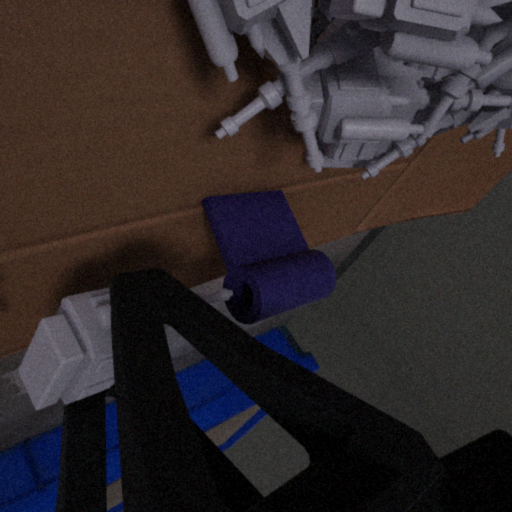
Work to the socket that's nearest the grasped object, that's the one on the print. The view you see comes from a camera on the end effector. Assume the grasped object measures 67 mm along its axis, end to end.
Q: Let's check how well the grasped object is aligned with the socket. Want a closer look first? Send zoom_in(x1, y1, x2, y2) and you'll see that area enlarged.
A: zoom_in(180, 240, 280, 340)
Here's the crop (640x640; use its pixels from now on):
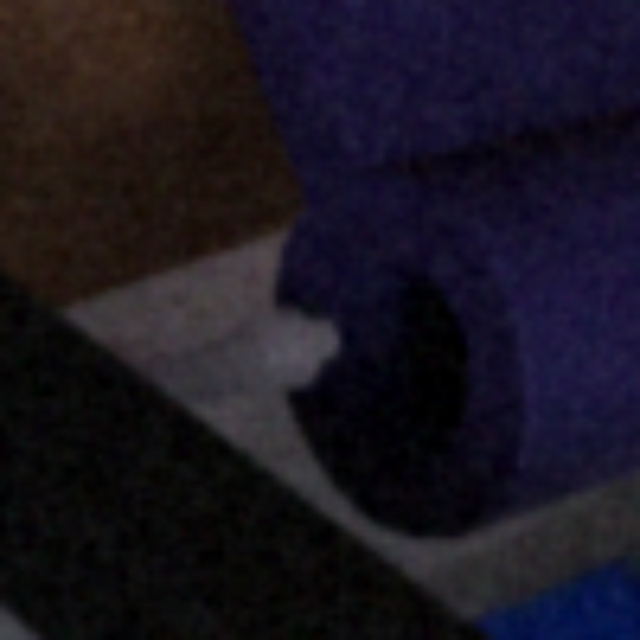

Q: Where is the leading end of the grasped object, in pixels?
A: [324, 337]

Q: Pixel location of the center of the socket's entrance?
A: [393, 357]

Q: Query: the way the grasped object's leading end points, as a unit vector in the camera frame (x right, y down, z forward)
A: [0.66, -0.14, 0.74]

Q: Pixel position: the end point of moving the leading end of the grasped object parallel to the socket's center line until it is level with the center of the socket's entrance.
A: [352, 329]

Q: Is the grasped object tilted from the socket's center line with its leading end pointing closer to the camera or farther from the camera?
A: farther

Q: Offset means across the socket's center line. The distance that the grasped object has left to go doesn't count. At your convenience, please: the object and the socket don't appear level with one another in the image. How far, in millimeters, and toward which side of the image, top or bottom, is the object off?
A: Toward the top, 2.0 mm

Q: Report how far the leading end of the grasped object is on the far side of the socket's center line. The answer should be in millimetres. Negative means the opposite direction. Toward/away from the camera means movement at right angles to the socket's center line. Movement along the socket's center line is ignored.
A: 2.7

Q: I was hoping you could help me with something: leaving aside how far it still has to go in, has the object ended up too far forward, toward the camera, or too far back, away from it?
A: back
